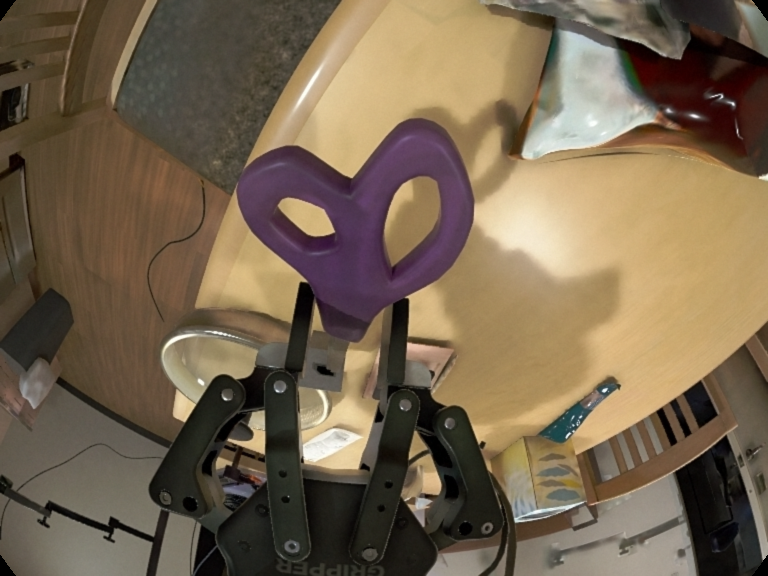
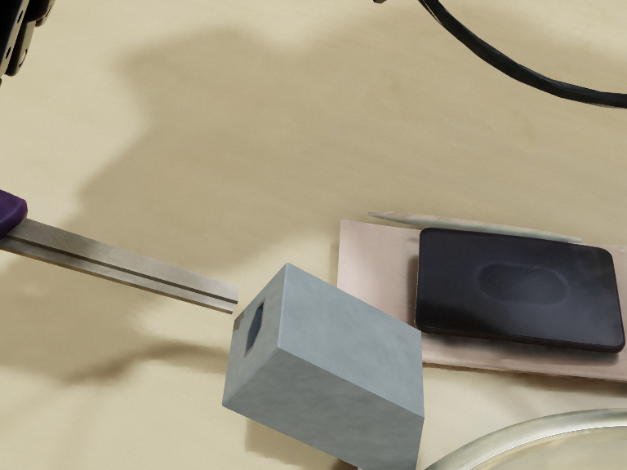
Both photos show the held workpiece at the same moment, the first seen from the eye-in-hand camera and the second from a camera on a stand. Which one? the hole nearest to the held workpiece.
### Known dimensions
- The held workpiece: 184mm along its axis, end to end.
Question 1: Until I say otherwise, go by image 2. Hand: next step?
Swing the held workpiece's rear end 10° toward the top of the picture and 12° nearer to the camera, pivoting on its leading end. Move the held workpiece 4.4 mm toward the bottom of the picture and 5.0 mm nearer to the camera. Then guide it straight in.
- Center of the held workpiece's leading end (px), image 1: [333, 370]
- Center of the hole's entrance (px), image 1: [324, 369]
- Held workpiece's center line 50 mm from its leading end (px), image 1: [337, 343]
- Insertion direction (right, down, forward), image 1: [-0.13, 0.29, 0.95]
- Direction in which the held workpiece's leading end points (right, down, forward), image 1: [-0.19, 0.53, 0.83]
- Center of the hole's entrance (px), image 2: [254, 326]
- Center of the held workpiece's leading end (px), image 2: [237, 301]
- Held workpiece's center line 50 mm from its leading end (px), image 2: [66, 250]
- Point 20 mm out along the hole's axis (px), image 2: [193, 296]
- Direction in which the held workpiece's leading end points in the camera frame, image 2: [0.95, 0.29, 0.14]
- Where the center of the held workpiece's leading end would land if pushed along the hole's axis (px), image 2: [256, 310]
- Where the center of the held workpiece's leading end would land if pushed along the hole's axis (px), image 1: [333, 370]
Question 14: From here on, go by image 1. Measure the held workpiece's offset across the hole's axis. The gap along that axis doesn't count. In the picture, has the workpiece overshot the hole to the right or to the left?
It has overshot to the right.
